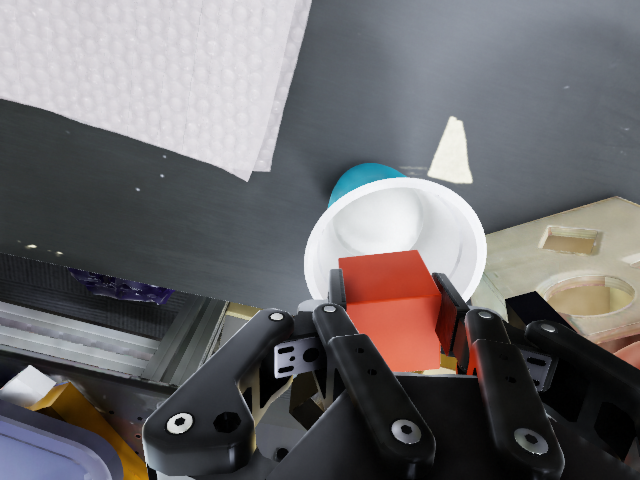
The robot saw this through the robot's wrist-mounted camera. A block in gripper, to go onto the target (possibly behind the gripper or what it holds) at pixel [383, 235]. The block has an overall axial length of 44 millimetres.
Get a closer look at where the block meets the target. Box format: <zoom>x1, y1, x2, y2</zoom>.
<zoom>300, 170, 510, 380</zoom>
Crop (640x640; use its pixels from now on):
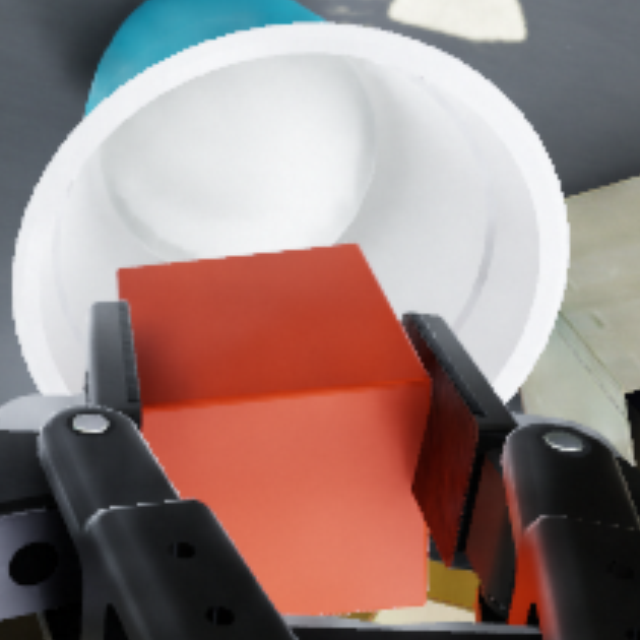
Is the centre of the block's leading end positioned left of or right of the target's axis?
left
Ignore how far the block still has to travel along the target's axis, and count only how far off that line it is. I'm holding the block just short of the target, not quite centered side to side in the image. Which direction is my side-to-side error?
Leftward.
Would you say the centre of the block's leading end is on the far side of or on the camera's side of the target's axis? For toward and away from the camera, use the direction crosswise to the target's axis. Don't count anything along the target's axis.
far side
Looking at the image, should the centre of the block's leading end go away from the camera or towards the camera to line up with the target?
towards
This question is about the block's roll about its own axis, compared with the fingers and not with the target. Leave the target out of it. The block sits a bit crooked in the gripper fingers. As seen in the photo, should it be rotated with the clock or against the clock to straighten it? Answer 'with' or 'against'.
with
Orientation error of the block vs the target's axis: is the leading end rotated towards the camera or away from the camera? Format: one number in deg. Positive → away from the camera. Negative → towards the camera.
0
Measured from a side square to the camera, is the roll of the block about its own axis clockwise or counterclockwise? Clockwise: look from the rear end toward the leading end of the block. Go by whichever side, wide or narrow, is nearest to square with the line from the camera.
clockwise
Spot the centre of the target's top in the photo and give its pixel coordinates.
(255, 200)
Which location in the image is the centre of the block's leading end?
(243, 355)
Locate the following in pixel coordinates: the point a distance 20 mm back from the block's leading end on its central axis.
(259, 419)
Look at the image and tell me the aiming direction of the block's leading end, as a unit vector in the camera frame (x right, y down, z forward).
[0.02, -0.43, 0.90]
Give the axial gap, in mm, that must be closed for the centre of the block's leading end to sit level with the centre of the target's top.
41.3 mm
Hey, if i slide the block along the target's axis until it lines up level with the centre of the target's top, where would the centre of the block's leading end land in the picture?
(215, 255)
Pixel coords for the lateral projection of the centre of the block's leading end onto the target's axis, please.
(291, 293)
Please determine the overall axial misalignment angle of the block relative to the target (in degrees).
1
